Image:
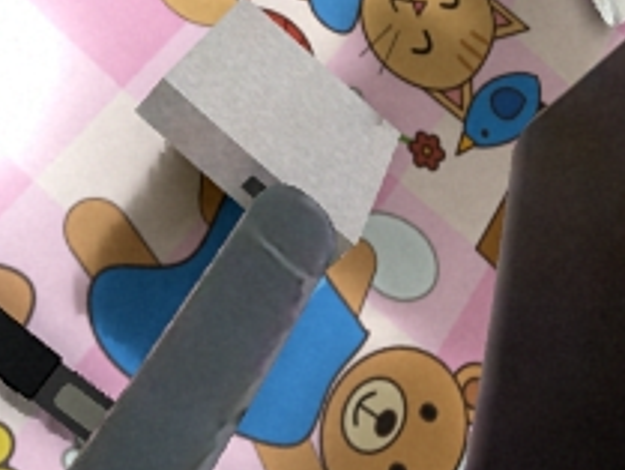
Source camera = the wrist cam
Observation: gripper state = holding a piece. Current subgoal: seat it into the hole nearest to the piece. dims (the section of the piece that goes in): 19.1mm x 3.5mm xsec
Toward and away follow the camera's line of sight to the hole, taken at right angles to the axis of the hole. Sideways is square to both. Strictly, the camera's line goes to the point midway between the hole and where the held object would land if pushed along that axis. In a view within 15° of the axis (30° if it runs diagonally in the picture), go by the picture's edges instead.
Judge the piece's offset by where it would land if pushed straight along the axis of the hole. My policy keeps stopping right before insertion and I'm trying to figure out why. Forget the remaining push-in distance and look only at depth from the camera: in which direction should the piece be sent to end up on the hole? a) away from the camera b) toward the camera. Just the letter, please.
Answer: a
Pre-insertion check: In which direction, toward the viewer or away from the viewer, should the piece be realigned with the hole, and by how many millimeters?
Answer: Away from the viewer, 6 mm
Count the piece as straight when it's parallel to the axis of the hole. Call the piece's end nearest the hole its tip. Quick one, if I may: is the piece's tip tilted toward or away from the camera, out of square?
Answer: Toward
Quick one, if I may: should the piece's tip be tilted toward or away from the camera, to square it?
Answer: Away
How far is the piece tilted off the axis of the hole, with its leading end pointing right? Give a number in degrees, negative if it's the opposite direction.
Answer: 2
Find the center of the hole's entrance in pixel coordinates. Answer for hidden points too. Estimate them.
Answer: (282, 212)
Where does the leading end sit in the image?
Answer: (309, 202)
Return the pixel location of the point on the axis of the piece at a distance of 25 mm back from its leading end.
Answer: (257, 288)
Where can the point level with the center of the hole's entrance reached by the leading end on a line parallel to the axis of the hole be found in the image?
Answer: (310, 201)
